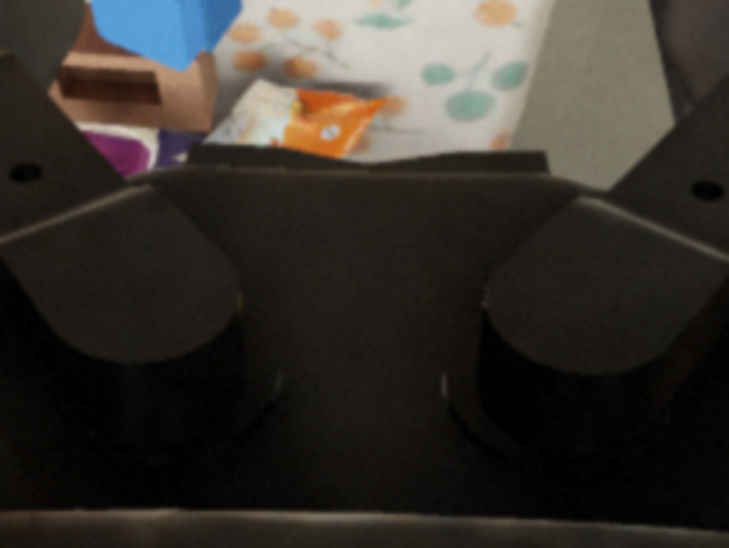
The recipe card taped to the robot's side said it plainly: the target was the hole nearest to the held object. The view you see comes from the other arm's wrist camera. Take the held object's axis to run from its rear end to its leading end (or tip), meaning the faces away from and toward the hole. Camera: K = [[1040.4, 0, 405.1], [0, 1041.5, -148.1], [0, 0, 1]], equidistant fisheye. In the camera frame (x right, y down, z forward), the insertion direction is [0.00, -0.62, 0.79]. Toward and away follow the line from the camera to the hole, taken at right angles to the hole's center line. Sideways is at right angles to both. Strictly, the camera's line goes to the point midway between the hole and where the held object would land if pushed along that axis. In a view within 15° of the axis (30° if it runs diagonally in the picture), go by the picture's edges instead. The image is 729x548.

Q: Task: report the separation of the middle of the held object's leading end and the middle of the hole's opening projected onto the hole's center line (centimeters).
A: 3.45

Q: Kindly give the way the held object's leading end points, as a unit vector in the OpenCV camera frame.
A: [0.11, -0.87, 0.47]

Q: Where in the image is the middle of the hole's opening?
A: (107, 85)

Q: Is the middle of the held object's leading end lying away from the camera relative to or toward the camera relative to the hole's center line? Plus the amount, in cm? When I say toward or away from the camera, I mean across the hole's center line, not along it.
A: Hard to tell from this view: probably between 0.10 cm away and 1.40 cm away. A closer look or another angle would help.

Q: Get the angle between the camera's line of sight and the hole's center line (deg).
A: 53.3

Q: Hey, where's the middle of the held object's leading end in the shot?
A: (94, 137)

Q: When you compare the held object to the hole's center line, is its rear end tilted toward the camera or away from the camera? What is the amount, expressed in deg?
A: 23.9 degrees away

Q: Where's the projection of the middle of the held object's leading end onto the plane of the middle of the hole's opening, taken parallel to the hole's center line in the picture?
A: (106, 90)

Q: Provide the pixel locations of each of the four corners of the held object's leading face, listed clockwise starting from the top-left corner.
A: (36, 121), (141, 140), (151, 151), (51, 134)

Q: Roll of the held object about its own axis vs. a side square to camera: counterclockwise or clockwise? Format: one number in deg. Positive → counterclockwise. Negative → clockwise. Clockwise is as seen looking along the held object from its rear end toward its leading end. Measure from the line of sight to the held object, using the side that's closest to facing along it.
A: 16.1
